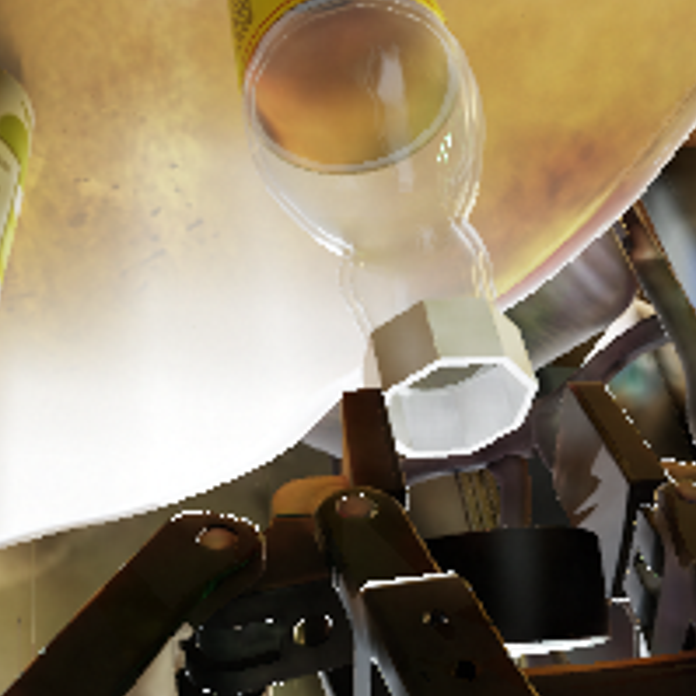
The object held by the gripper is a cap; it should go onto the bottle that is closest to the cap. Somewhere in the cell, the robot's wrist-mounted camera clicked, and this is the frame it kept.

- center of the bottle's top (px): (455, 409)

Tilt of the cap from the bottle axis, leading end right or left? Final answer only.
right
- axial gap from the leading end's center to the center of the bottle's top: 28 mm

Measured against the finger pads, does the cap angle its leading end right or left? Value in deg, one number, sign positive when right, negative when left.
-1

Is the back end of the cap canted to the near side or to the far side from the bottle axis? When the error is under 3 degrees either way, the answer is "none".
far side

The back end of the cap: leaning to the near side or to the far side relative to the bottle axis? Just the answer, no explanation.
far side
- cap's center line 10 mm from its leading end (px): (496, 608)

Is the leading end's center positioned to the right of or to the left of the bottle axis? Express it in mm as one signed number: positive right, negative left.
0
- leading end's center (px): (490, 546)
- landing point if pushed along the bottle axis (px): (453, 407)
